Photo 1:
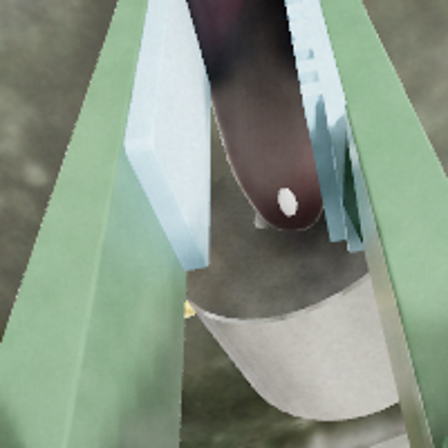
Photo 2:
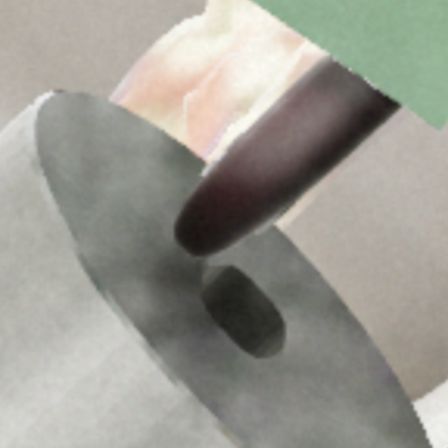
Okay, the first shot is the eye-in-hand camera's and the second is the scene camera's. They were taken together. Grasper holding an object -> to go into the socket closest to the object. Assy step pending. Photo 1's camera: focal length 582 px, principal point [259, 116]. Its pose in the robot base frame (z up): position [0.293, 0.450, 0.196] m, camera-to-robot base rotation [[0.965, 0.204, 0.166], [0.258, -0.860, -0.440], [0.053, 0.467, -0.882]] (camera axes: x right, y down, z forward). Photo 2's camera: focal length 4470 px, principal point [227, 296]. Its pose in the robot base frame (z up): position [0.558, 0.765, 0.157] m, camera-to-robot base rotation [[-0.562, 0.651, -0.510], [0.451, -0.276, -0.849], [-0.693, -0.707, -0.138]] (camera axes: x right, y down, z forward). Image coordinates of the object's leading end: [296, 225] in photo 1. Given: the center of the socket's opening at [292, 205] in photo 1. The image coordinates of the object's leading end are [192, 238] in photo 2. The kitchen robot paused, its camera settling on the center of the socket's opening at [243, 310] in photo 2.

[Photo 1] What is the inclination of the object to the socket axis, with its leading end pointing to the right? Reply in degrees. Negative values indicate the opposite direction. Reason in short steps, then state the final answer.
Leading end at [296, 225]
30 mm back along its center line: [266, 101]
If it were straight, that would be at [228, 110]
The difference has a component of 37.3 px to the right
At about 5.51 px/mm, that's 37.3 / 5.51 = 6.8 mm
Its tail end leans asin(6.8 / 30) = 13° that way, so its leading end points to the left
Final answer: -13

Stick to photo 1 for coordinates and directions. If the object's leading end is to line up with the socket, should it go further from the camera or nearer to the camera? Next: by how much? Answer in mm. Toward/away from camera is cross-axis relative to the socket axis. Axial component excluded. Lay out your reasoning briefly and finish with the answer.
Photo 1: leading end at [296, 225], socket at [292, 205]
Photo 2: leading end at [192, 238], socket at [243, 310]
Let g be the gap along the axis, d the offset away from photo 1's camera, and s the offset to the right in photo 1
s ≈ -1.5 mm
In photo 1 it looks -3.9 mm out along the axis: 0.82 g + 0.58 d = -3.9
In photo 2 it looks -9.0 mm across the axis (down is positive): 0.93 d + 0.36 s = -9.0
Solving: g = 1.7 mm, d = -9.1 mm
Final answer: 9.1 mm further

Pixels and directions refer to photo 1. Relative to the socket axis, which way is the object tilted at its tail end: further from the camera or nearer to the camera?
Nearer
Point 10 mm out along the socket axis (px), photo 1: [273, 171]
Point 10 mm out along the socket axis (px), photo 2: [313, 248]
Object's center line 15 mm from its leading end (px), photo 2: [285, 152]
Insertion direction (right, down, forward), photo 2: [-0.71, 0.64, 0.30]
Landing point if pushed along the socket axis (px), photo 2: [180, 249]
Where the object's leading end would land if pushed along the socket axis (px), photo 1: [299, 230]

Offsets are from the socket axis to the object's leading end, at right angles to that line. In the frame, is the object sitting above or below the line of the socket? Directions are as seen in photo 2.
Above
